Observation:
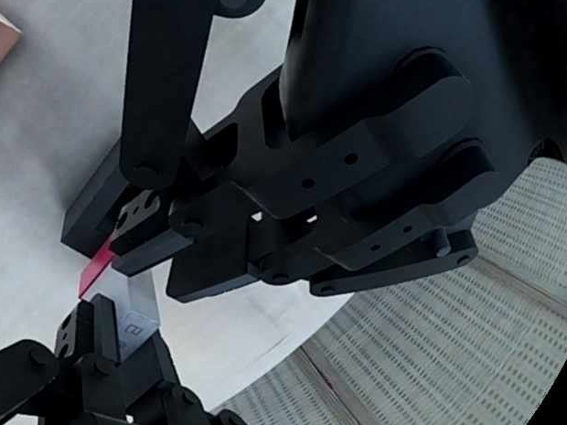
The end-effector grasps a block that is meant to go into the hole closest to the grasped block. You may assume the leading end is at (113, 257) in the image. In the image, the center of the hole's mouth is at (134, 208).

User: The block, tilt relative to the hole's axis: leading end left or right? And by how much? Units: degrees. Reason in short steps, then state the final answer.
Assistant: Leading end at (113, 257)
50 mm back along its center line: (117, 319)
If it were straight, that would be at (122, 320)
The difference has a component of 4.9 px left
At about 2.53 px/mm, that's 4.9 / 2.53 = 1.9 mm
Its back end leans asin(1.9 / 50) = 2° that way, so its leading end points right
So: right, 2 degrees
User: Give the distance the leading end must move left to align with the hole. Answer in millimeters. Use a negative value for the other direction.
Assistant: -15.5
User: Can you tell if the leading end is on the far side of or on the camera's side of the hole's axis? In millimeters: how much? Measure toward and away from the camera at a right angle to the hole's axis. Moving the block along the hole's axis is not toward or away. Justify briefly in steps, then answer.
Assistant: Leading end at (113, 257), hole at (134, 208)
Gap along the axis ≈ 5.1 mm
Pushed straight in, it lands at (113, 252)
Its miss has a component of 38.8 px away from the camera
Scale that way ≈ 1.67 px/mm
Offset = 38.8 / 1.67 = 23.2 mm
So: far side, 23.2 mm
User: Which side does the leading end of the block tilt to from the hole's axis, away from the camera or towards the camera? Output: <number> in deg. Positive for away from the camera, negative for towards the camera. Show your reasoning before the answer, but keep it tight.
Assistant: Leading end at (113, 257)
50 mm back along its center line: (117, 319)
If it were straight, that would be at (122, 320)
The difference has a component of 2.0 px towards the camera
At about 1.8 px/mm, that's 2.0 / 1.8 = 1.1 mm
Its back end leans asin(1.1 / 50) = 1° that way, so its leading end points away from the camera
So: 1
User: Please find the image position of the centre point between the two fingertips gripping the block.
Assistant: (113, 333)
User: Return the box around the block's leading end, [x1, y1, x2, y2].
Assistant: [80, 221, 149, 288]
